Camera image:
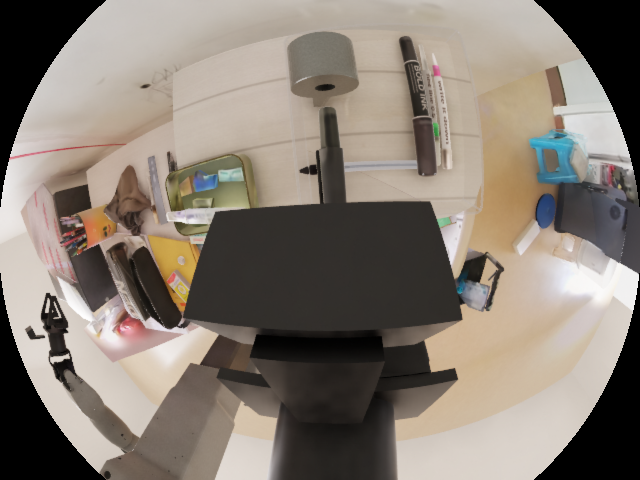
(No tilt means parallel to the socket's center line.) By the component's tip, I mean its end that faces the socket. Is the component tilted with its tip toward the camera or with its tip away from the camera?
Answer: It's tilted 6° with its tip away from the camera.

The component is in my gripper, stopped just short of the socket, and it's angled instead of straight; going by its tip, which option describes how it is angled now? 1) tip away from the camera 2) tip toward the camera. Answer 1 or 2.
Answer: 1

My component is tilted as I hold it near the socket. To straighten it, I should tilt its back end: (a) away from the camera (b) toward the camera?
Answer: a

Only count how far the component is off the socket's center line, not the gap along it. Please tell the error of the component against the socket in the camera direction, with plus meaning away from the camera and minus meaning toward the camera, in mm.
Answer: +7.1 mm

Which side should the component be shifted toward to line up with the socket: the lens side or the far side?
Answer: the lens side
